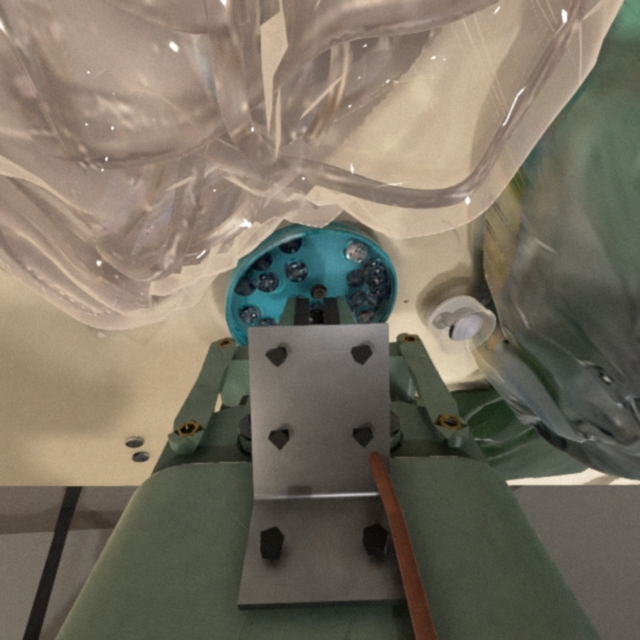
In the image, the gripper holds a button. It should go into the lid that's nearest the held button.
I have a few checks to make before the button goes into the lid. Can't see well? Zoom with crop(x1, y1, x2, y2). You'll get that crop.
crop(80, 80, 430, 430)
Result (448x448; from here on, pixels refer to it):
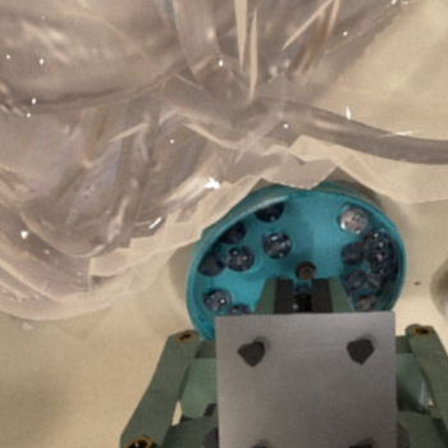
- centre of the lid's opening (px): (301, 295)
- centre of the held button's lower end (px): (302, 304)
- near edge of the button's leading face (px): (299, 292)
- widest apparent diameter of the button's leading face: 29 px
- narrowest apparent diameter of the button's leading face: 25 px
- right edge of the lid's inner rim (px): (403, 260)
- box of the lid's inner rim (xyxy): [191, 197, 403, 366]
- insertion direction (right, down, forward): [-0.23, -0.66, 0.71]
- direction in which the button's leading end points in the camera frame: [-0.03, -0.54, 0.84]
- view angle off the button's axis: 32°
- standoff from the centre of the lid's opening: 5.5 mm
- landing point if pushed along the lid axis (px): (300, 296)
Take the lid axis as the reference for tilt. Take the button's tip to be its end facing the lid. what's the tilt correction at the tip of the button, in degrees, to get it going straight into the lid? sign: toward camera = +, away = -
+13°
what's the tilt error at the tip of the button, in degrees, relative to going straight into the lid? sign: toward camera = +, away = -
-13°
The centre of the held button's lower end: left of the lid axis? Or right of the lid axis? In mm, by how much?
left, 0.9 mm
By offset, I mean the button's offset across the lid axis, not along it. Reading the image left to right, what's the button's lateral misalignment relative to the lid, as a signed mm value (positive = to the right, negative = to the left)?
-0.9 mm
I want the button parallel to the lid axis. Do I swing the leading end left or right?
left
